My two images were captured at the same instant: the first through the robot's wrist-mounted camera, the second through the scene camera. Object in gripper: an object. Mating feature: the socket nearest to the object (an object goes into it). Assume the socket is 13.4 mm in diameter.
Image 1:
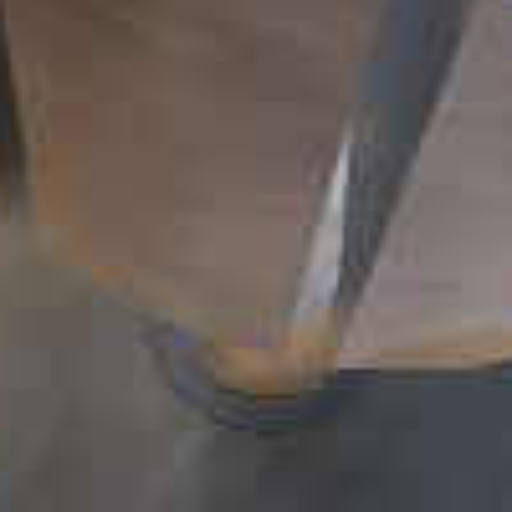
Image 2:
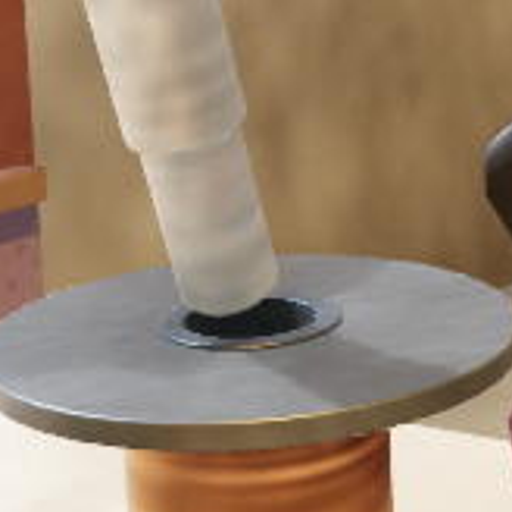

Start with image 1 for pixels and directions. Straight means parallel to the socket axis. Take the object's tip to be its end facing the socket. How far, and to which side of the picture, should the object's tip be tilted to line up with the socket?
3° to the right

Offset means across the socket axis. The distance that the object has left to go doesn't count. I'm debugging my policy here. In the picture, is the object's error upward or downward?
Upward

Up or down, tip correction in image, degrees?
Up 18°

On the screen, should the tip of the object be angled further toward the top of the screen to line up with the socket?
Yes

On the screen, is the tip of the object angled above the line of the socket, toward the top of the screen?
No
